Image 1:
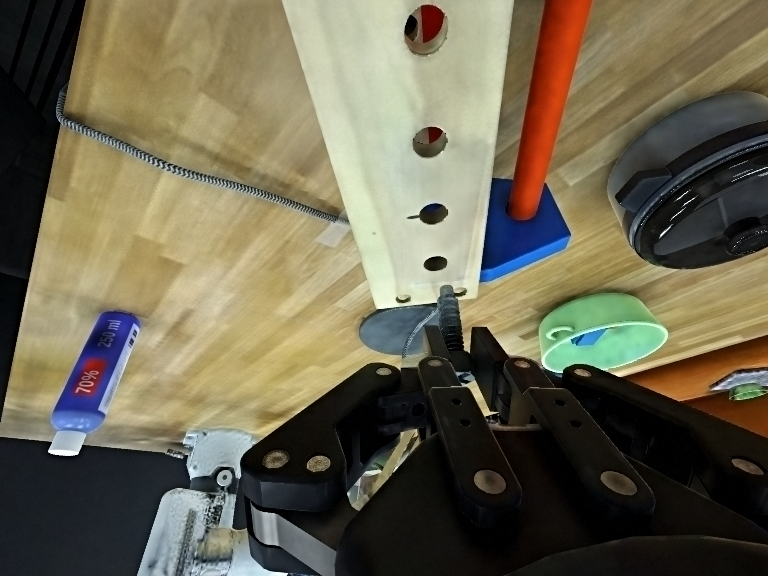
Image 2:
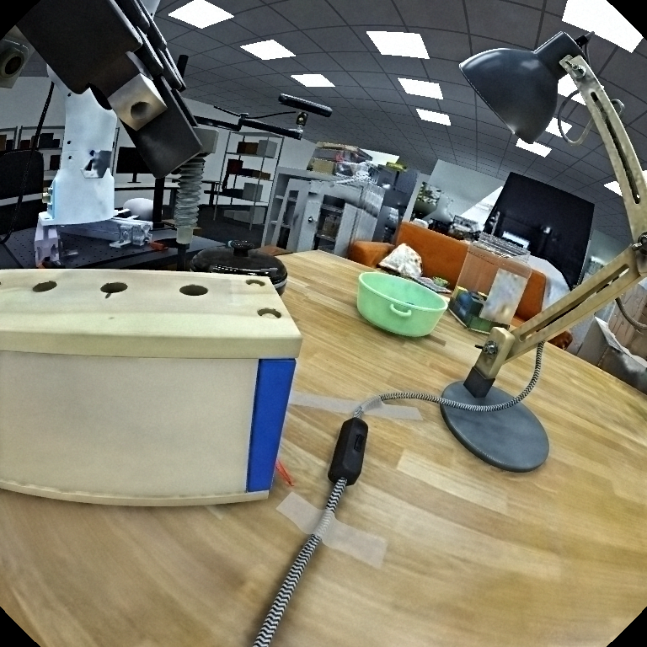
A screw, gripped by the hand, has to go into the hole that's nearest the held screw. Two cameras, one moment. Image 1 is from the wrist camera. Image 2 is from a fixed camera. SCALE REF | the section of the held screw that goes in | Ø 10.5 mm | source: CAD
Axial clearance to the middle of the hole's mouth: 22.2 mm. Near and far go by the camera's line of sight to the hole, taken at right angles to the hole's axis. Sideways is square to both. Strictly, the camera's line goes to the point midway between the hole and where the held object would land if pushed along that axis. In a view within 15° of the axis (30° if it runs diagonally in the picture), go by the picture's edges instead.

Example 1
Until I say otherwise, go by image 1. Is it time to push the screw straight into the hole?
No. Tilt the screw's rear end 3 deg right, pivoting on its leading end. Move the screw 3.6 mm left and 5.9 mm away from the camera. Then push it straight in.
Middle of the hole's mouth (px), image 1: (435, 264)
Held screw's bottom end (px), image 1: (446, 288)
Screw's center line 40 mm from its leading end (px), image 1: (453, 356)
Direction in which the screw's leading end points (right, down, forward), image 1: [0.01, -0.81, 0.58]
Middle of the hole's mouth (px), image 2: (193, 289)
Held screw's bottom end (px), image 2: (184, 242)
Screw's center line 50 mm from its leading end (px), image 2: (198, 132)
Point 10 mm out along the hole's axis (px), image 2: (194, 269)
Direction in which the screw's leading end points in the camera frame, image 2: [-0.22, 0.85, 0.47]
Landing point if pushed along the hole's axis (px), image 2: (181, 286)
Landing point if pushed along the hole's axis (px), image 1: (440, 256)
